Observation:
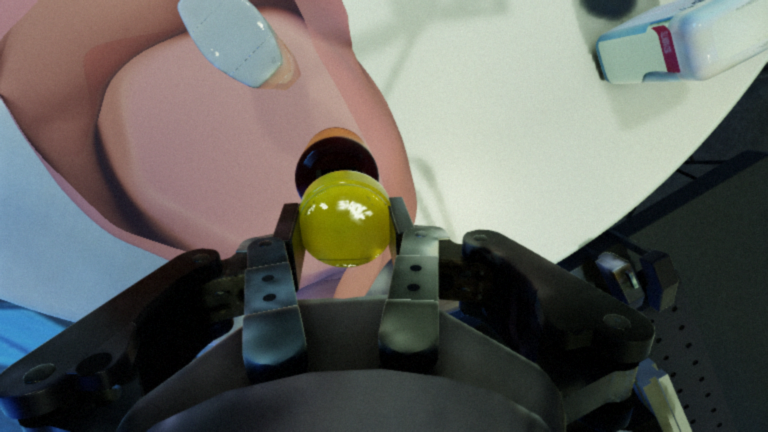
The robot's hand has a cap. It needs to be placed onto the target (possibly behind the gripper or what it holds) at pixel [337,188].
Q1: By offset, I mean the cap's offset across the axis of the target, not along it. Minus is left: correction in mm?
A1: -3.4 mm
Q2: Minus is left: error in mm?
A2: 3.4 mm
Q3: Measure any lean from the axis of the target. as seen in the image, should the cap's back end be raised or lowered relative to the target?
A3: it should be raised.
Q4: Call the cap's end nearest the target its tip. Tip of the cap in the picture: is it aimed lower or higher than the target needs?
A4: higher
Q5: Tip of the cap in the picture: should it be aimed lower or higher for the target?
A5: lower
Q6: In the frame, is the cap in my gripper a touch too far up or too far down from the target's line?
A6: down
